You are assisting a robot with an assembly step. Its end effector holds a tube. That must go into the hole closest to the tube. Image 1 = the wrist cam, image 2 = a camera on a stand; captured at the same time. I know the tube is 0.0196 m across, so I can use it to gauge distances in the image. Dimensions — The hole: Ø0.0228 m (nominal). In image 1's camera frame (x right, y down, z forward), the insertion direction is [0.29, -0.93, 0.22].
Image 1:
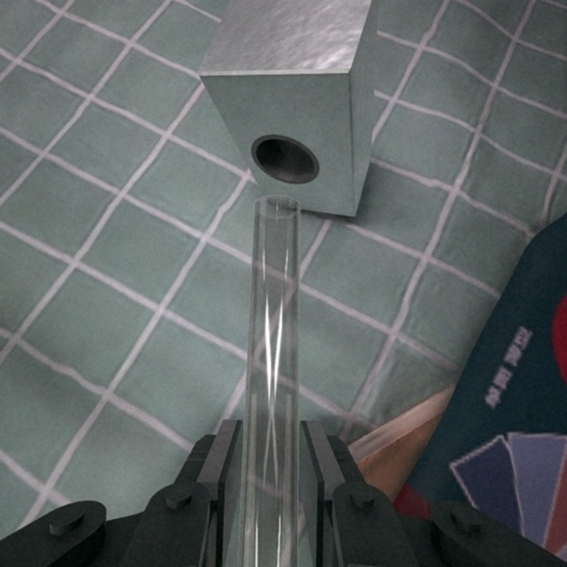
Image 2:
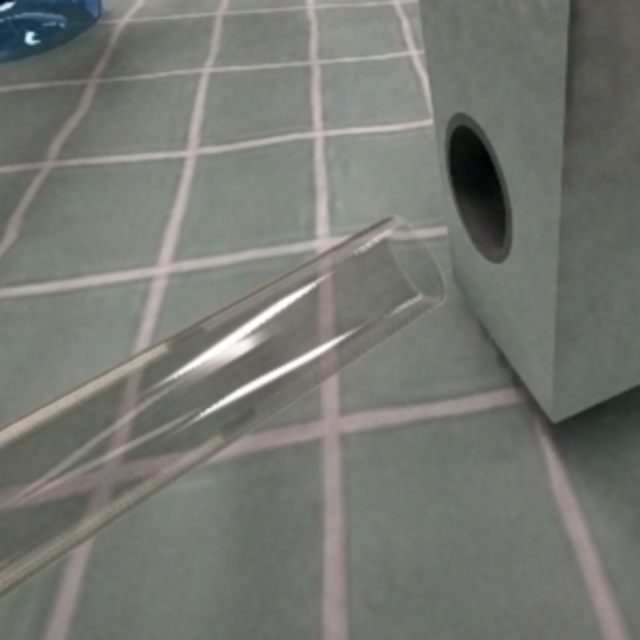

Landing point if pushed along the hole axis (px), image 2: [472, 241]
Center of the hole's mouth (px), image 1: [284, 162]
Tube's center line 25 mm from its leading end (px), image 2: [294, 333]
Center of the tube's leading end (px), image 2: [415, 259]
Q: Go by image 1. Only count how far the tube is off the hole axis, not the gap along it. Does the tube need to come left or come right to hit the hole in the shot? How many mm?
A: Left, 2.7 mm
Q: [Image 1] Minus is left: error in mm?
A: 2.7 mm
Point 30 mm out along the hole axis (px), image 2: [302, 241]
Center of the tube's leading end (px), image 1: [277, 206]
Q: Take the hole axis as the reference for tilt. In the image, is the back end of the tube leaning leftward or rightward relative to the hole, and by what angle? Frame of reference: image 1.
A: Rightward, 15.6°
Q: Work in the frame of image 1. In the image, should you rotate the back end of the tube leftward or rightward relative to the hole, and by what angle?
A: Leftward, 15.6°
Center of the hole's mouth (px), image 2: [474, 190]
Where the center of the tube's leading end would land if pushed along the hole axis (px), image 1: [285, 181]
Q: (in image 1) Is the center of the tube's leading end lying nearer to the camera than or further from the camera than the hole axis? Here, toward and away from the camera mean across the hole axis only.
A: Further
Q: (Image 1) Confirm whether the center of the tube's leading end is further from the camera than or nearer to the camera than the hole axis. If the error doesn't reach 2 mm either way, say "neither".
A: Further
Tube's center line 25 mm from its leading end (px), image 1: [275, 264]
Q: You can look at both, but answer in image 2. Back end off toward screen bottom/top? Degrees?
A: Toward screen bottom, 12.0°
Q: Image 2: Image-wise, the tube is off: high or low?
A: Low
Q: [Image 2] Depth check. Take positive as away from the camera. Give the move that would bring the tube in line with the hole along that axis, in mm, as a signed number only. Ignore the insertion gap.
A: -9.4
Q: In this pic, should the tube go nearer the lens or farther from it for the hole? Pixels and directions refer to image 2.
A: Nearer
